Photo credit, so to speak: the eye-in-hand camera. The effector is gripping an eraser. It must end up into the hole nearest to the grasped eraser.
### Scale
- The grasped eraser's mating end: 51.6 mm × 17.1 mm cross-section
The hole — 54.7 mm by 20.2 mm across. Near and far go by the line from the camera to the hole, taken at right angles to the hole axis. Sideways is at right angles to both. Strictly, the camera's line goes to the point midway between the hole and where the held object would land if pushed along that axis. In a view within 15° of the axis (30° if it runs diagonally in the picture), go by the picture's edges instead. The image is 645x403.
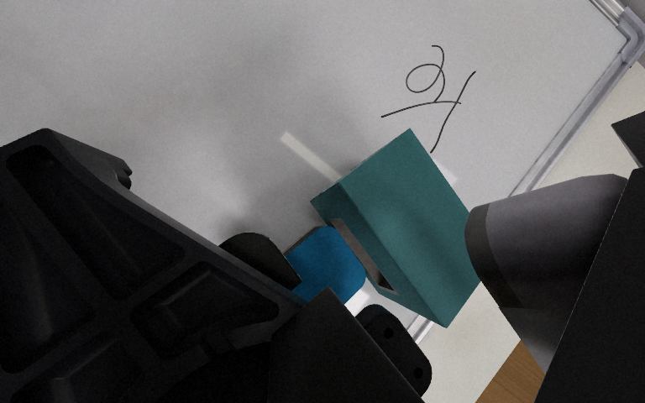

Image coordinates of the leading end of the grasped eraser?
(346,247)
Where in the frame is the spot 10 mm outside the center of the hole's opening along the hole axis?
(350,266)
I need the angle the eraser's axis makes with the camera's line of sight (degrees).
73 deg
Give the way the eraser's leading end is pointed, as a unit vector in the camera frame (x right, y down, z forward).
[0.76, -0.56, 0.33]
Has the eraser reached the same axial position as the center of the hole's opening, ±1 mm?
Yes
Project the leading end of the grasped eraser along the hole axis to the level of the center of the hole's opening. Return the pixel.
(346,247)
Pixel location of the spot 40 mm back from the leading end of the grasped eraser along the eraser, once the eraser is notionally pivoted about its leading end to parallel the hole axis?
(302,287)
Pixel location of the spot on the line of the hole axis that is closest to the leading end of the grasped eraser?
(361,255)
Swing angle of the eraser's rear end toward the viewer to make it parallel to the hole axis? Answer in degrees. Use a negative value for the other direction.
-1
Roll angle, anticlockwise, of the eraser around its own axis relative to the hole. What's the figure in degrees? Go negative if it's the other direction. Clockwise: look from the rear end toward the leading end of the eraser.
0
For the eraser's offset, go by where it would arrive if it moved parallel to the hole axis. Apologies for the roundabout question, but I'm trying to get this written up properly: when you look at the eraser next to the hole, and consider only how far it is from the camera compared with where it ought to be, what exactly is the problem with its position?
It's too far from the camera
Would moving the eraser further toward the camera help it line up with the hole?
Yes
